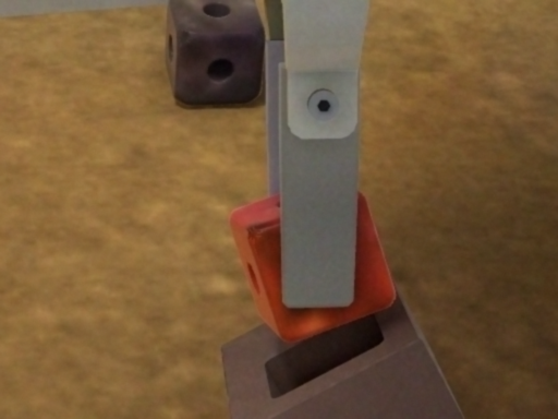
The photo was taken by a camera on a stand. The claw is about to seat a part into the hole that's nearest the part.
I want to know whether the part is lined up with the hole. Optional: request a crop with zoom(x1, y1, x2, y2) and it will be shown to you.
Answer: zoom(230, 159, 490, 419)
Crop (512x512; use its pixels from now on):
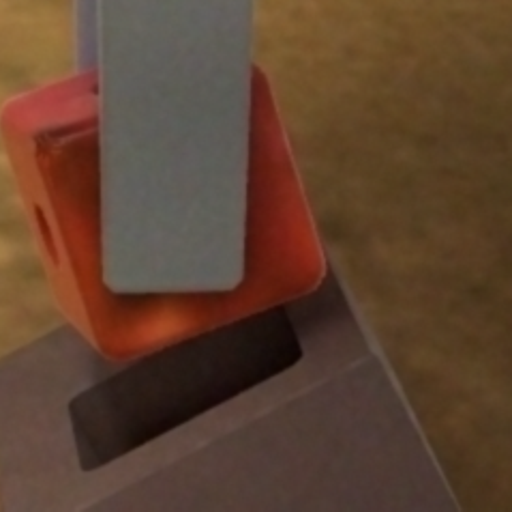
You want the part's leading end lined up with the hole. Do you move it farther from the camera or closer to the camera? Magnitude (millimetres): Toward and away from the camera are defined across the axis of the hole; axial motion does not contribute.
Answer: 2 mm closer
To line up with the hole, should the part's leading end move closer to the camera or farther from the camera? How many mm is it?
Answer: 2 mm closer
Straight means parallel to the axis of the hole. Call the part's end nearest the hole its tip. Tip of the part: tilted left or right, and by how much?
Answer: Left by 10°
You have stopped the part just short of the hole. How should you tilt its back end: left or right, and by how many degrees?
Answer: Left, 10°
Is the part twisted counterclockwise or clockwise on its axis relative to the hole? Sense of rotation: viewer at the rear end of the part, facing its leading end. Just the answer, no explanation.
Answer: Counterclockwise
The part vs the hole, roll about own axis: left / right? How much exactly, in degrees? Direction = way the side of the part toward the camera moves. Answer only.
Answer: 9° right
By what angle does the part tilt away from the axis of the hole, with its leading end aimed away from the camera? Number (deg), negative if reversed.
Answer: 0
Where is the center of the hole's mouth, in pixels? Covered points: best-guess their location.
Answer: [182, 380]
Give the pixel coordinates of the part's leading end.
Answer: [195, 304]
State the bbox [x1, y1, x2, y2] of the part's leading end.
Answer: [62, 241, 334, 372]
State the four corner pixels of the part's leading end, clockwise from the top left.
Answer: [62, 319], [272, 241], [334, 288], [111, 372]
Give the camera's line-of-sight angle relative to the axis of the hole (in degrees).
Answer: 72
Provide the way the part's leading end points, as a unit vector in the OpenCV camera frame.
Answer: [0.30, 0.93, 0.22]
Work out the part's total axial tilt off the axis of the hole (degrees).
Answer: 10
